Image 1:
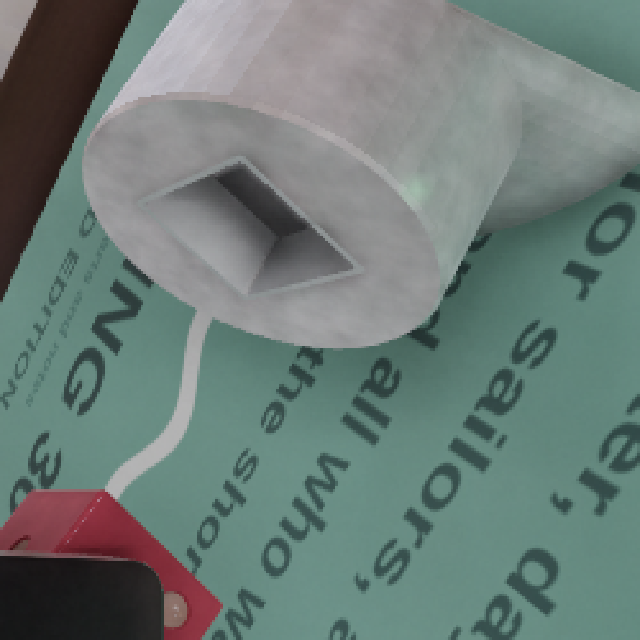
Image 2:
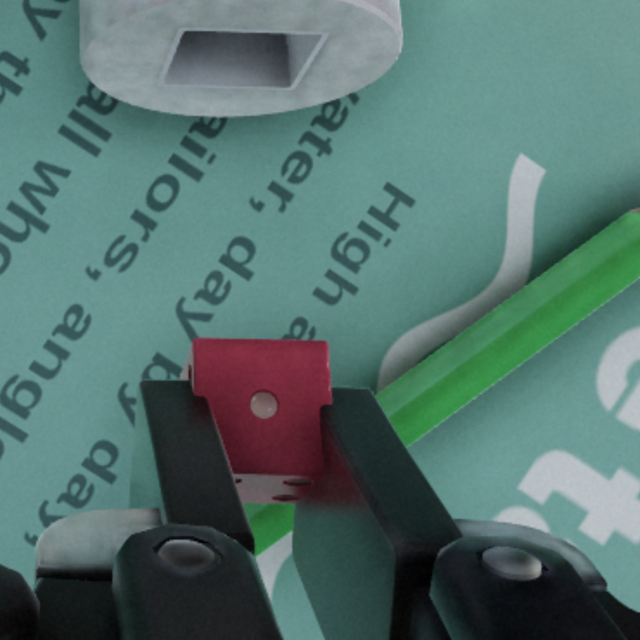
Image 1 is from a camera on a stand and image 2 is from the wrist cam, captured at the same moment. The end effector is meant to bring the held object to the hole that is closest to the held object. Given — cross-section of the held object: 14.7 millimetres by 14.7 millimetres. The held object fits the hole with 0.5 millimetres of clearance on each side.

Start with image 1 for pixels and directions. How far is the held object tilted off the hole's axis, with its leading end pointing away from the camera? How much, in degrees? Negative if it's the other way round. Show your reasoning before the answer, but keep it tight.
If it were straight, the held object would be seen about 74° from end-on
It's seen about 73° from end-on
Its rear end leans 74 - 73 = 1° towards the camera, so its leading end points away from the camera
So: +1

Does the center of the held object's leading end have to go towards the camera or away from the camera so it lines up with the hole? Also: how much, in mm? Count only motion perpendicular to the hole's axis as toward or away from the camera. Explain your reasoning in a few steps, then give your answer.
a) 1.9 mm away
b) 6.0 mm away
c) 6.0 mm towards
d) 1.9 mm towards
Image 1: leading end at (122, 542), hole at (243, 234)
Image 2: leading end at (250, 358), hole at (239, 60)
Let g be the gap along the axis, d the offset away from image 1's camera, and s the offset to the right in image 1
s ≈ 5.1 mm
In image 1 it looks 29.3 mm out along the axis: 0.83 g + 0.56 d - 0.02 s = 29.3
In image 2 it looks -0.5 mm across the axis (right is positive): -0.97 d + 0.26 s = -0.5
Solving: g = 34.2 mm, d = 1.9 mm
So: d

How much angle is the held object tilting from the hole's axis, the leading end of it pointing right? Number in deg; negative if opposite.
+5

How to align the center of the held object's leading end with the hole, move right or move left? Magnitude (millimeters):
5.1 mm left

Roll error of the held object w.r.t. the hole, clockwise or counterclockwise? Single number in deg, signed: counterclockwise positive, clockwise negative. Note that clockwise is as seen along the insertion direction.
+3

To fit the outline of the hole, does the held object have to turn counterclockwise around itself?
no

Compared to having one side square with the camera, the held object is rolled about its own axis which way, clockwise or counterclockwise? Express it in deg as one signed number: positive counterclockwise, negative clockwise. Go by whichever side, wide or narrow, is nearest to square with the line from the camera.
-24
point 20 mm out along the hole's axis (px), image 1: (149, 386)
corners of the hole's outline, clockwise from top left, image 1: (142, 204), (241, 160), (357, 268), (244, 296)
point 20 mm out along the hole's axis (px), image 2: (248, 224)
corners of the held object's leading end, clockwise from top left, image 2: (192, 336), (329, 339), (304, 378), (178, 375)
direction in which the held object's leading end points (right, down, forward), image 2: [0.02, -0.90, 0.43]
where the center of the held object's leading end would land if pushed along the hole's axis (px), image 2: (236, 78)
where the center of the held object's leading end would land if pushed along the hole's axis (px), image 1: (284, 266)
